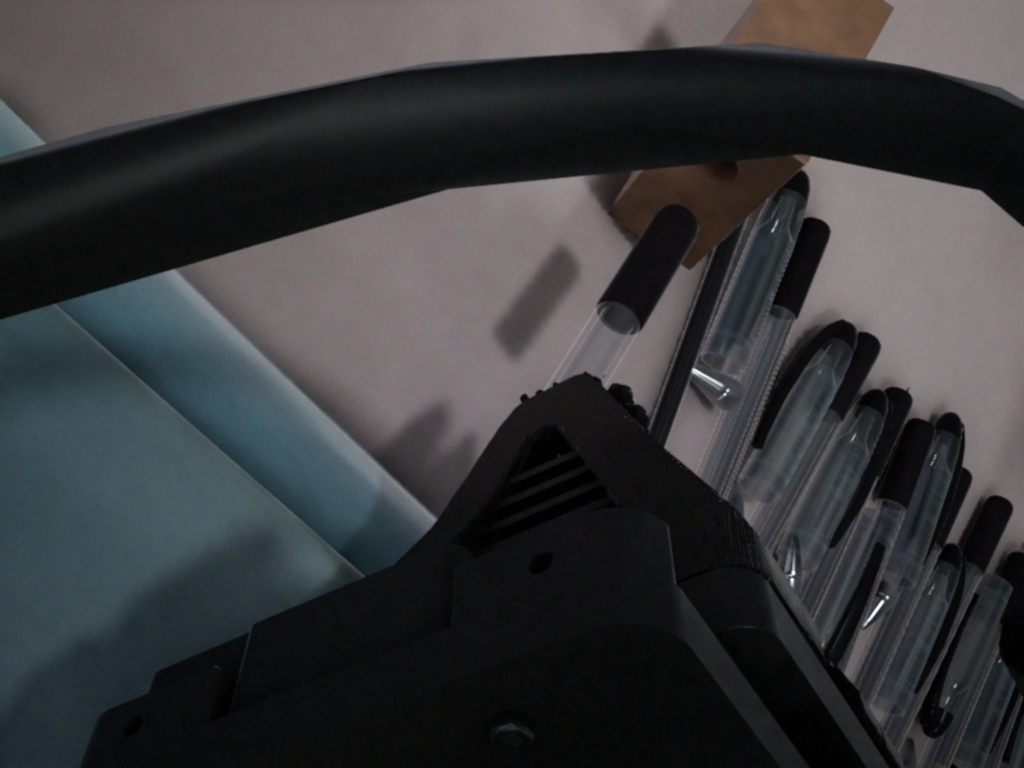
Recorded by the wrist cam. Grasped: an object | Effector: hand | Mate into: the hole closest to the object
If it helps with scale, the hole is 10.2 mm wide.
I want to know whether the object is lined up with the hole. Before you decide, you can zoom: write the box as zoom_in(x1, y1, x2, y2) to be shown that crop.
zoom_in(510, 50, 780, 320)
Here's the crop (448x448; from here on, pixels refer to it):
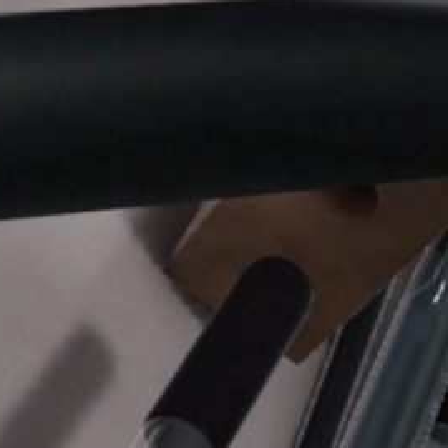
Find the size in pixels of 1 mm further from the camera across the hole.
4.9
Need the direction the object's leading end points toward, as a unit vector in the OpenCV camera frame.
[0.47, -0.72, 0.51]
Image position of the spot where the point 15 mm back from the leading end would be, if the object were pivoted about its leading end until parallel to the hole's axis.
(225, 374)
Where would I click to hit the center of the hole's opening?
(339, 188)
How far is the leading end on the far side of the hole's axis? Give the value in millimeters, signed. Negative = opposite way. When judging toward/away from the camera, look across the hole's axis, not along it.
0
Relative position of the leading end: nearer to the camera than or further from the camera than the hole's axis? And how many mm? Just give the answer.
0 mm
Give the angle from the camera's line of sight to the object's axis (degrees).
48°
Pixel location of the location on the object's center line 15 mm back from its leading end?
(230, 364)
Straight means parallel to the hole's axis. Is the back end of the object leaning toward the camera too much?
Yes
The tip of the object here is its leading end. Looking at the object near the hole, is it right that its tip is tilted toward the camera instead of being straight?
No
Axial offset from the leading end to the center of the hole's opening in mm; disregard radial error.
16 mm
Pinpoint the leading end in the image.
(281, 280)
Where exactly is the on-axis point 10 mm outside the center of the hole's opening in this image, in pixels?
(304, 247)
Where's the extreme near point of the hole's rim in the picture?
(353, 166)
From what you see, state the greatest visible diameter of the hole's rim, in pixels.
84 px
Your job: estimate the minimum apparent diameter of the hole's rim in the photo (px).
51 px
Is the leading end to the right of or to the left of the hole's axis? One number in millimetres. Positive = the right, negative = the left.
0
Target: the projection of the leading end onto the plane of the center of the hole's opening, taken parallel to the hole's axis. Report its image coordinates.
(338, 185)
